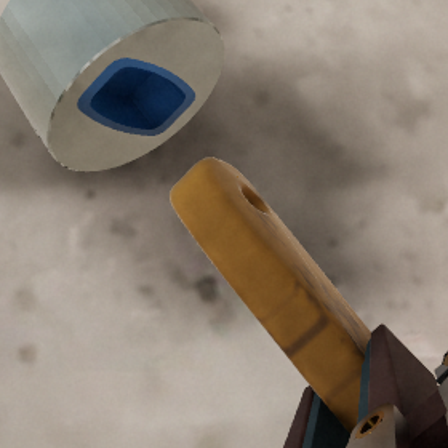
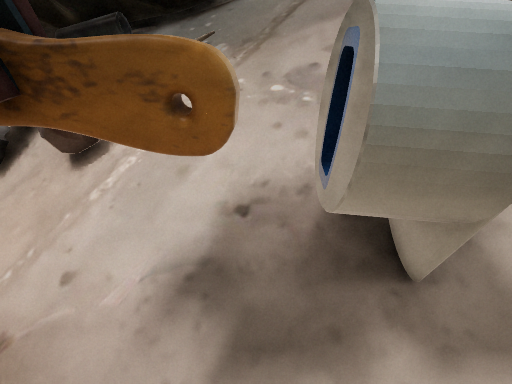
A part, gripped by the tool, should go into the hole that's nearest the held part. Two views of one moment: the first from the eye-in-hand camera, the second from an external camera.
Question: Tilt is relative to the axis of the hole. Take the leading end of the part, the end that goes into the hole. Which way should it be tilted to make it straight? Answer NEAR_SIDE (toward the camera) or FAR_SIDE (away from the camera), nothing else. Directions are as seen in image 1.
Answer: NEAR_SIDE
